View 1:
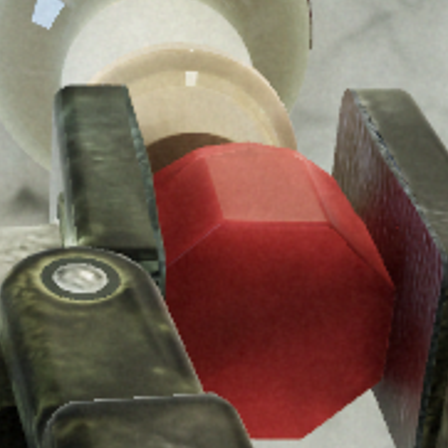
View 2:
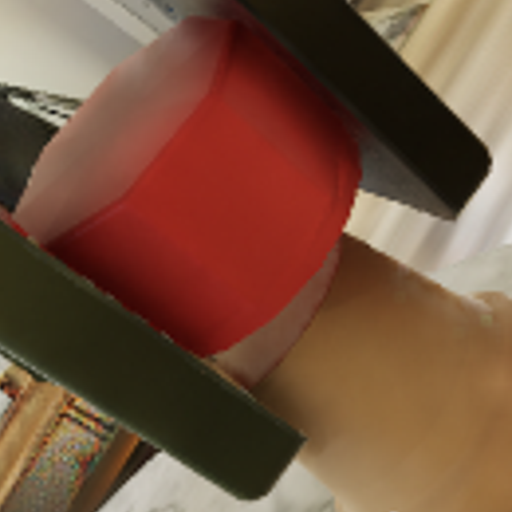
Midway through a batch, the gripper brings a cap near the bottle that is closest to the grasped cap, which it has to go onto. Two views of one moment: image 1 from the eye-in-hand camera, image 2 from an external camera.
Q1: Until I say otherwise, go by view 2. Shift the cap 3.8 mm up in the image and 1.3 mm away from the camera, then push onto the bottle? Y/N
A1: No. That move goes the wrong way. Swing the cap's back end 4 degrees down in the image and 11 degrees away from the camera, pivoting on its leading end. Shift the cap 3.8 mm down in the image and 1.3 mm away from the camera. Then guide it straight on.
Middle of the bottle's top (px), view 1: [192, 217]
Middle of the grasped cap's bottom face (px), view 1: [236, 251]
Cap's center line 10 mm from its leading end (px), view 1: [253, 307]
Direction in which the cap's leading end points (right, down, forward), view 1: [-0.07, -0.45, 0.89]
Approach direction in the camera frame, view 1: [-0.02, -0.27, 0.96]
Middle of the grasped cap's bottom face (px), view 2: [252, 237]
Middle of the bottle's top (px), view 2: [274, 308]
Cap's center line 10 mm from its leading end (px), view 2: [165, 164]
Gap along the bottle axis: 5.7 mm
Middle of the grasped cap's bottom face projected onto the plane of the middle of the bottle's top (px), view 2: [304, 274]
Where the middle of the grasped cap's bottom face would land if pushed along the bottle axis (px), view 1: [229, 233]
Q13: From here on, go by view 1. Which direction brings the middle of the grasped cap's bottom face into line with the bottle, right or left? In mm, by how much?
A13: 3.0 mm left
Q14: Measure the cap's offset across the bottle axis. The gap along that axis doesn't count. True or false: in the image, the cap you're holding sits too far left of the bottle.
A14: False
